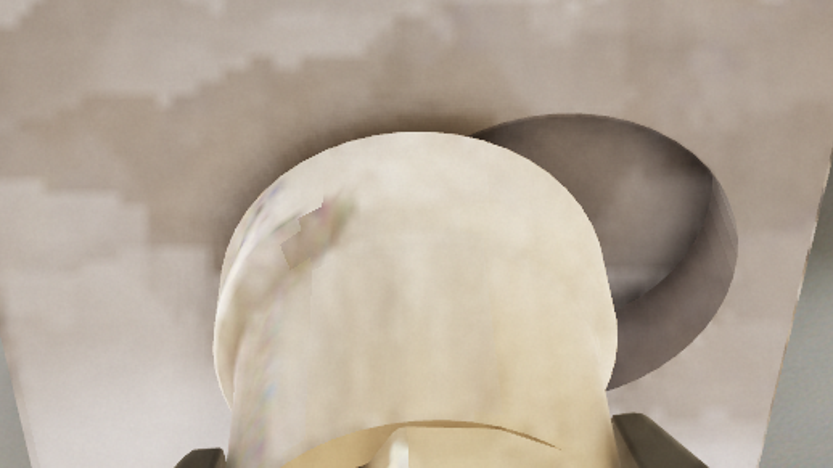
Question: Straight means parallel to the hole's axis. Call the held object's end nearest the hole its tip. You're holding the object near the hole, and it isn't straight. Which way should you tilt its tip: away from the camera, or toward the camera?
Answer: toward
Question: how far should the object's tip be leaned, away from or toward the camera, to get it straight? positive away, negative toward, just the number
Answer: -2°
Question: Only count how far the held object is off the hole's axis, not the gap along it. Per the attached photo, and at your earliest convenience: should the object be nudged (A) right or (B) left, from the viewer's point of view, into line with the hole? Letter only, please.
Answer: A
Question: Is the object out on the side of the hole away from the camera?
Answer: No
